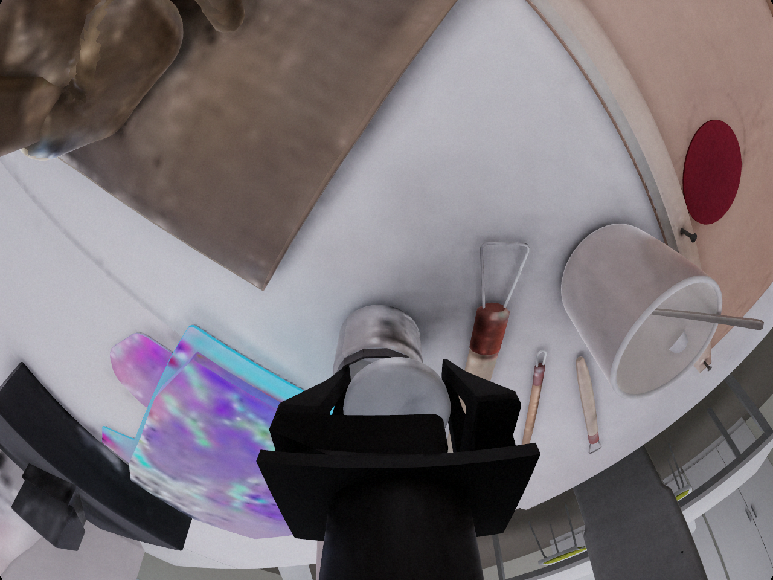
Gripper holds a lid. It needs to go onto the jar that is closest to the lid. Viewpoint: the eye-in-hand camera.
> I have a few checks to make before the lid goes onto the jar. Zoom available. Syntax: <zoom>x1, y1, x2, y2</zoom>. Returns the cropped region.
<zoom>300, 270, 520, 490</zoom>
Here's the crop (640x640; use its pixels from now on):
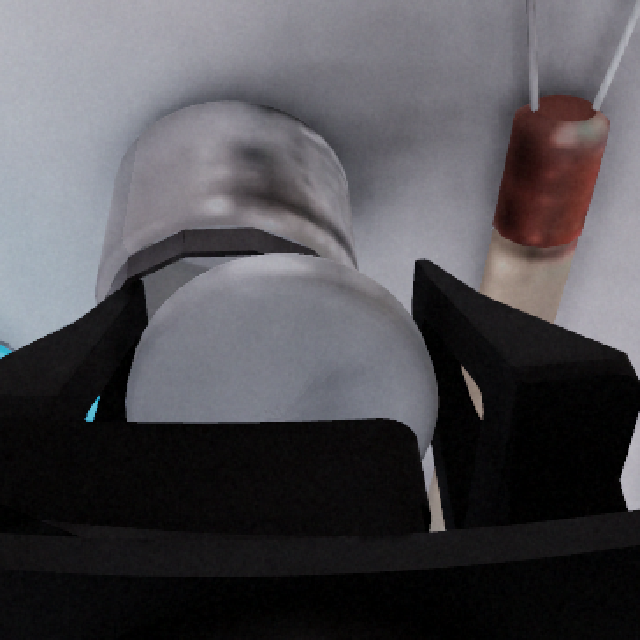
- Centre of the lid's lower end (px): (281,391)
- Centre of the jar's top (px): (227,340)
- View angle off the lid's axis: 29°
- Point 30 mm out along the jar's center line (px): (224,452)
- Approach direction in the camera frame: [0.00, -0.52, 0.86]
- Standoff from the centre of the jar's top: 16.8 mm
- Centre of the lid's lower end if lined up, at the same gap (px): (225,400)
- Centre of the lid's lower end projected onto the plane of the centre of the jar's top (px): (279,331)

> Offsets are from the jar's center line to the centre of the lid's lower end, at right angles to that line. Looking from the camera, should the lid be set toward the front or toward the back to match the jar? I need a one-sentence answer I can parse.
It should be set toward the back.

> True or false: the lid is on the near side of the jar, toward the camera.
True

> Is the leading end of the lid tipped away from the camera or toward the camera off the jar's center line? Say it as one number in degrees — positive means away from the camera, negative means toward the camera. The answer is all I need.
22

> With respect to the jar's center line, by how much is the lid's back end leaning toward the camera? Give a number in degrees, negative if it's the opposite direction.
22
